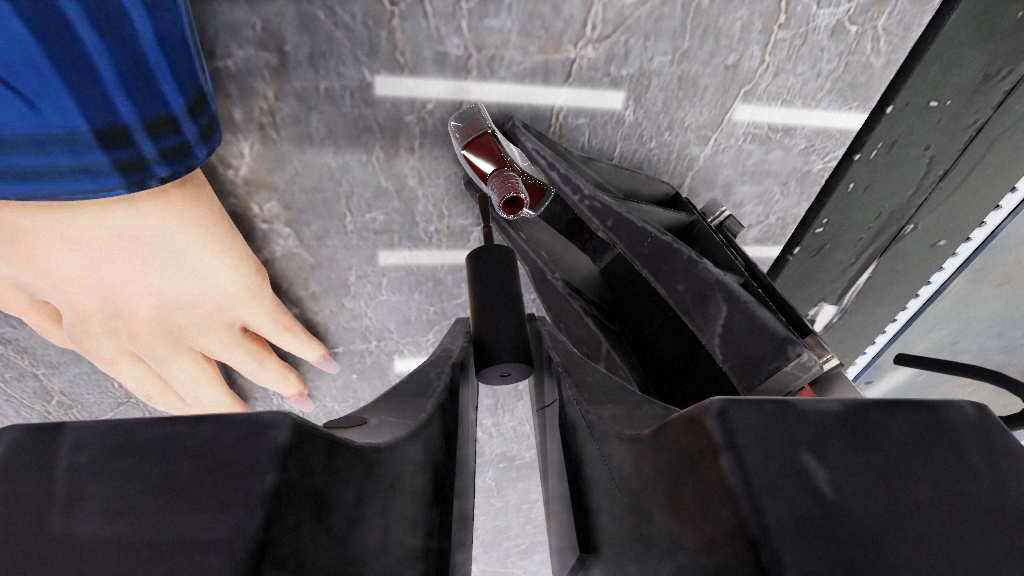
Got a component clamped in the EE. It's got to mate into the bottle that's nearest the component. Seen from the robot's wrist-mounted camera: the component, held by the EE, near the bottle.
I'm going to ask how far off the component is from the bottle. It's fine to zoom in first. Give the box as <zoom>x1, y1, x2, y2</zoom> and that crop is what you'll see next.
<zoom>420, 130, 570, 280</zoom>
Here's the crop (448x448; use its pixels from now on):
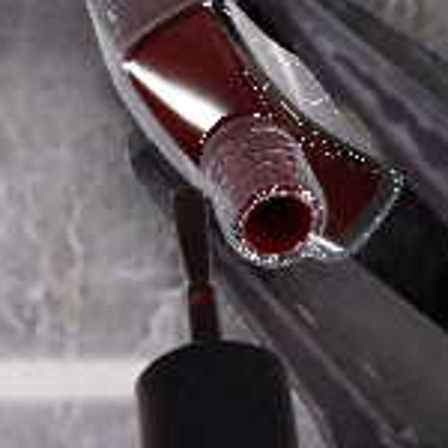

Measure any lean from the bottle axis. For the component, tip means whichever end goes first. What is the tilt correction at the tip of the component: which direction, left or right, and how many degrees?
Left, 8.0°

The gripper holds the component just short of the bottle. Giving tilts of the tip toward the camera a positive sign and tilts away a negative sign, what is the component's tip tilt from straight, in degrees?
+14.5°

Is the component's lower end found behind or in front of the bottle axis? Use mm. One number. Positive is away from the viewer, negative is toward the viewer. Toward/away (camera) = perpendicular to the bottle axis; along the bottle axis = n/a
-8.5

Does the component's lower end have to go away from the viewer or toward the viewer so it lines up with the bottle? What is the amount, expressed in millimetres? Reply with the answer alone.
Away, 8.5 mm
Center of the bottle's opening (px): (278, 225)
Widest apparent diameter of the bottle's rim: 67 px
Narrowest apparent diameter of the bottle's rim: 55 px
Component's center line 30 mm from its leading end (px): (215, 429)
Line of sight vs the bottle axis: 34.8°
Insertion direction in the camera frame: [-0.20, -0.66, 0.72]
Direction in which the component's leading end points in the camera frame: [-0.12, -0.85, 0.52]
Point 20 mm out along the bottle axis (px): (318, 333)
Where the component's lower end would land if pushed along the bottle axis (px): (185, 186)
